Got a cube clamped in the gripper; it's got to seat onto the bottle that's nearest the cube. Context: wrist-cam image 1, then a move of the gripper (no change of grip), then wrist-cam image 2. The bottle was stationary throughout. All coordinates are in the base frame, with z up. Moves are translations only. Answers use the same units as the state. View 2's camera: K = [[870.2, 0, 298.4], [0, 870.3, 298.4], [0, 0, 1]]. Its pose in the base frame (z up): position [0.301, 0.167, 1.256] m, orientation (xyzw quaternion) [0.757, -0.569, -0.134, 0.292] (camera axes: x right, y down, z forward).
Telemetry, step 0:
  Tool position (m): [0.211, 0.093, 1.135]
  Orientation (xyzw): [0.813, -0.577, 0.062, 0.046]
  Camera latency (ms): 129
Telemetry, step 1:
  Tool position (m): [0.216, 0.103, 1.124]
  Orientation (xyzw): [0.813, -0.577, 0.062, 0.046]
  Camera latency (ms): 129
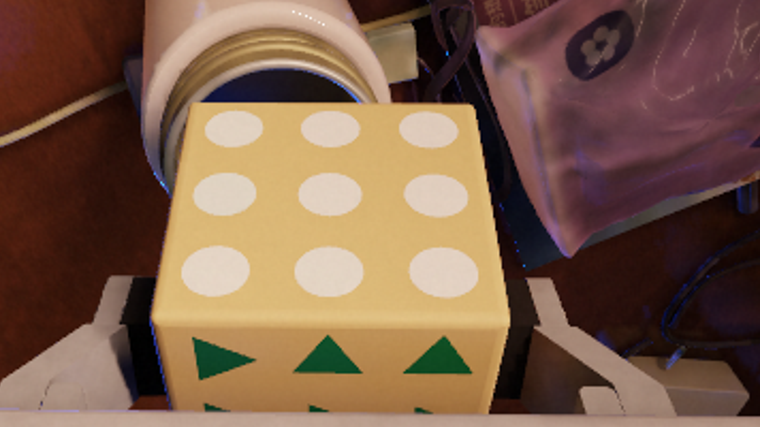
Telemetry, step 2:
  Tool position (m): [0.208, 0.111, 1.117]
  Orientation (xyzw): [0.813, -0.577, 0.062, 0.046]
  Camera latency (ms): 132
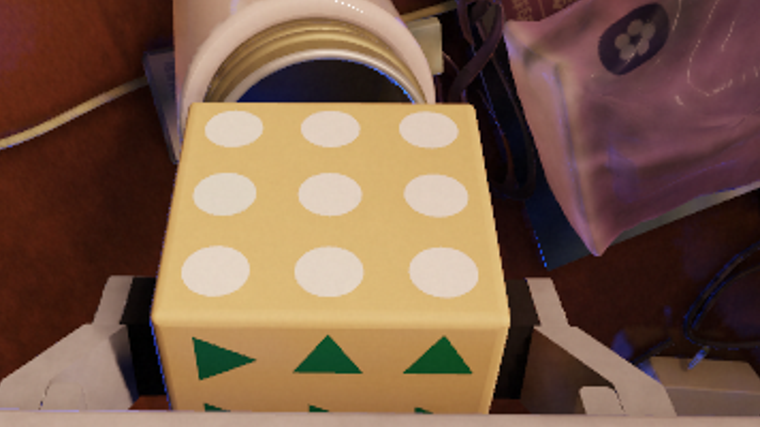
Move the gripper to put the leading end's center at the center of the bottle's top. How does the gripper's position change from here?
[0.004, 0.002, -0.011]

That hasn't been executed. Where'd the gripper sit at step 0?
[0.211, 0.093, 1.135]

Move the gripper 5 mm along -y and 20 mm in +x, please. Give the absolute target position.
[0.228, 0.106, 1.117]

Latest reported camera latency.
132 ms
